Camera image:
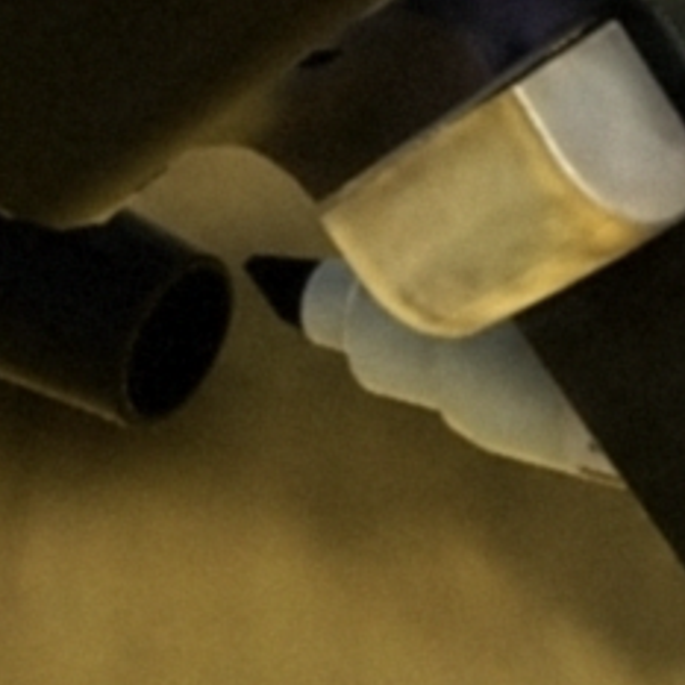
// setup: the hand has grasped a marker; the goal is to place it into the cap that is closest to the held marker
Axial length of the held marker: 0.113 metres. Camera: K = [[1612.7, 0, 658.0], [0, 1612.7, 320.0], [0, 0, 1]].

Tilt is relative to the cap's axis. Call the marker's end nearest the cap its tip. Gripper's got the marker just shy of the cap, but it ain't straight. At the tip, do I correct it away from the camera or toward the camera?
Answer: Toward
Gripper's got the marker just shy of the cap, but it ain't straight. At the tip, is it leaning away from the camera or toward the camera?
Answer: Away
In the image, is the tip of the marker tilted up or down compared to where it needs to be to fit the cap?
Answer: down
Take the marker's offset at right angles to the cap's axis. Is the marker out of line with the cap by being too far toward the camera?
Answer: Yes
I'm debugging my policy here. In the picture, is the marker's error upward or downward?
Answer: Upward
